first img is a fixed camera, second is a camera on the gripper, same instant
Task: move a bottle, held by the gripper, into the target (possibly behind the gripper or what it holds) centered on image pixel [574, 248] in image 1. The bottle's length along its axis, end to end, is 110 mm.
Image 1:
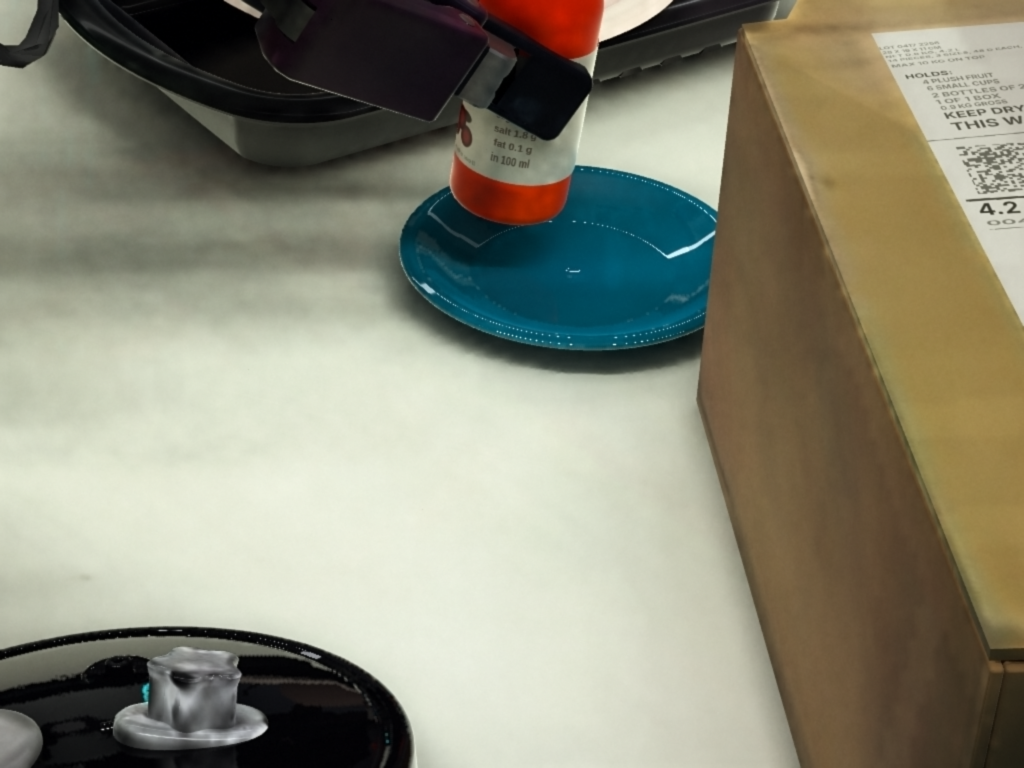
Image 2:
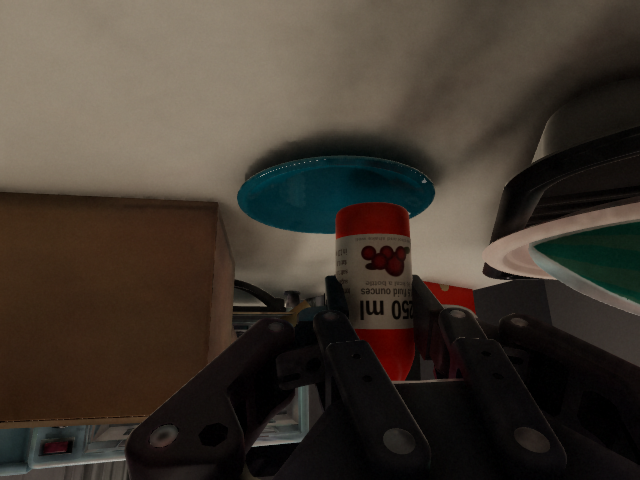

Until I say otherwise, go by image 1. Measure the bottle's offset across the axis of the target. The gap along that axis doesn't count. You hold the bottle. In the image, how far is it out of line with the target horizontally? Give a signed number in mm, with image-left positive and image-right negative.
+20 mm
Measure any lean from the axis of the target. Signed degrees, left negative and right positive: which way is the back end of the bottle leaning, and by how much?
+6°
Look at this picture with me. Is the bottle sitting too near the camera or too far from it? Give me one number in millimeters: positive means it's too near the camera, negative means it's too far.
-11 mm
